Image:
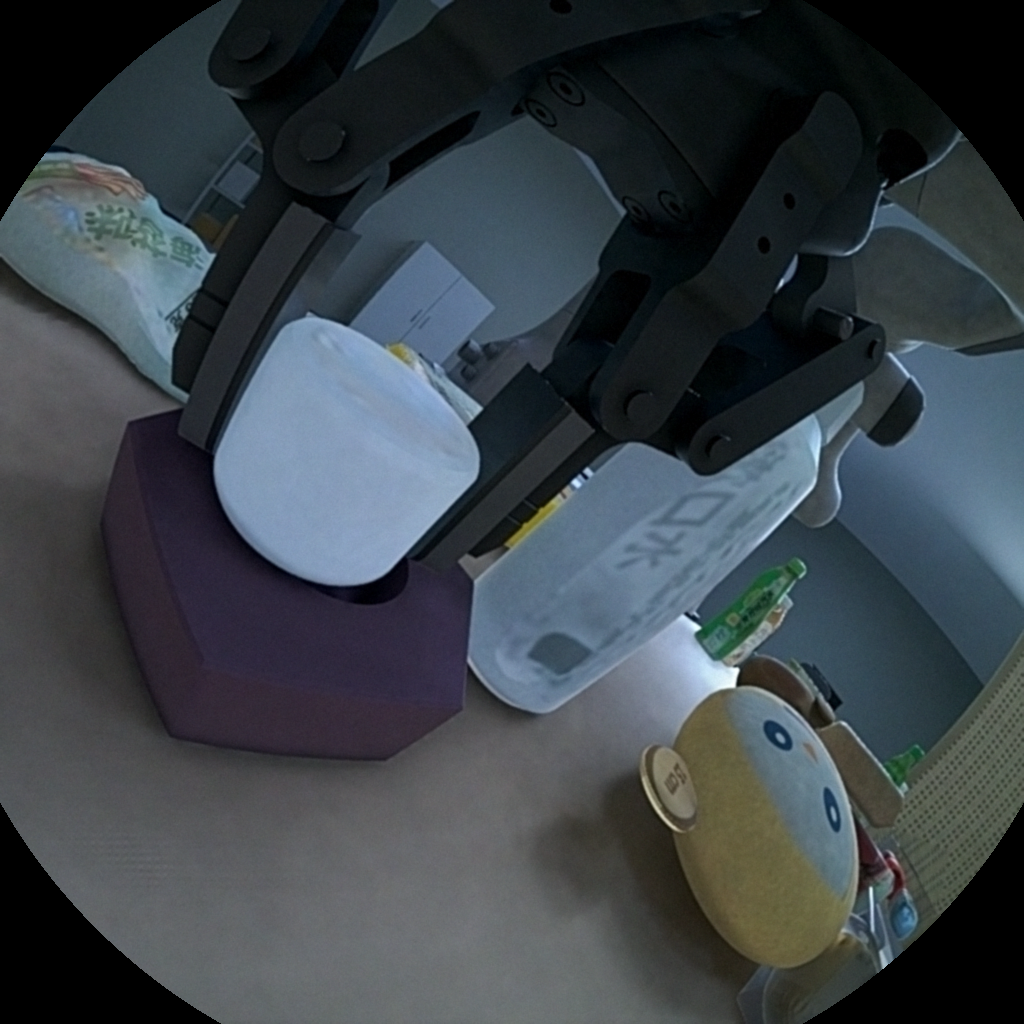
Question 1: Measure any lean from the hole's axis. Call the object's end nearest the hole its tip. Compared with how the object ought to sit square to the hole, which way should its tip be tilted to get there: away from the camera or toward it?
Toward it
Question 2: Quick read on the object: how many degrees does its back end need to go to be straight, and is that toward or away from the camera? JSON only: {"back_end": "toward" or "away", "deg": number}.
{"back_end": "away", "deg": 5}
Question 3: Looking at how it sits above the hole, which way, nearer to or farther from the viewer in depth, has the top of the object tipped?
Toward the viewer
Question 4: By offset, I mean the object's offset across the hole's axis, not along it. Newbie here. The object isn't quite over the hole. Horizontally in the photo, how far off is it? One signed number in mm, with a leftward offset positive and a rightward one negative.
+5.3 mm
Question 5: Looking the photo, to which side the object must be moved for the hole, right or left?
Right
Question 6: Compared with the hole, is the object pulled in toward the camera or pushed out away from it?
Pulled in
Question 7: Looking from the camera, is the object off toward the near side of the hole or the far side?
Near side
